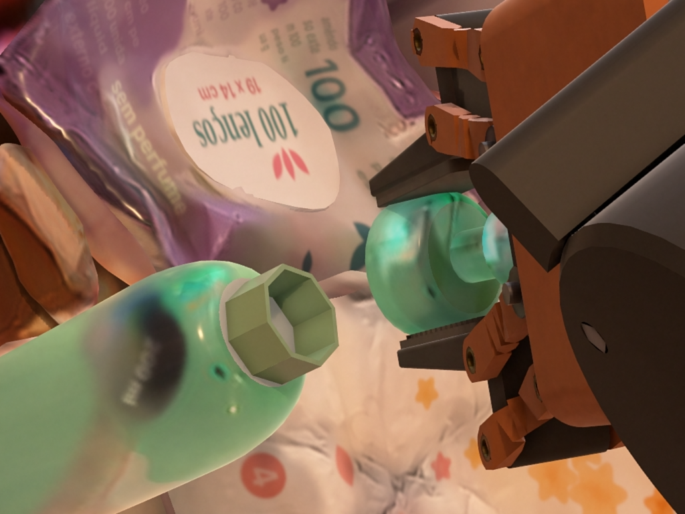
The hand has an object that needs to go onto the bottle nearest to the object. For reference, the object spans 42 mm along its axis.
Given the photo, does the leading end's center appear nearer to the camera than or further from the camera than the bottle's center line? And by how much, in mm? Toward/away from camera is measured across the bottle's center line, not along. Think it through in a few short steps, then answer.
Leading end at (409, 269), bottle at (302, 314)
Gap along the axis ≈ 35.3 mm
Pushed straight on, it lands at (308, 318)
Its miss has a component of 3.5 px further from the camera
Scale that way ≈ 2.39 px/mm
Offset = 3.5 / 2.39 = 1.5 mm
So: 1.5 mm further
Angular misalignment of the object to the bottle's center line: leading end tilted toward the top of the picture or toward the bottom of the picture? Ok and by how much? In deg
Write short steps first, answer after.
Leading end at (409, 269)
30 mm back along its center line: (503, 249)
If it were straight, that would be at (502, 224)
The difference has a component of 23.2 px toward the bottom of the picture
At about 4.19 px/mm, that's 23.2 / 4.19 = 5.5 mm
Its tail end leans asin(5.5 / 30) = 11° that way, so its leading end points toward the top of the picture
So: 11 degrees up
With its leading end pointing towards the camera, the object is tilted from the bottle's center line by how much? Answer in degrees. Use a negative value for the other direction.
-6
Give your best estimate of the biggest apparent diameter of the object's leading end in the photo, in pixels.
136
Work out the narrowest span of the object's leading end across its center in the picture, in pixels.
87
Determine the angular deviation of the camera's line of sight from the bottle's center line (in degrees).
52
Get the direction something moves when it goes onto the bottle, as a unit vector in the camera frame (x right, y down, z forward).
[-0.72, 0.36, 0.59]
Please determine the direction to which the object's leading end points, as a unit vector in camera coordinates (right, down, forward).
[-0.73, 0.16, 0.67]
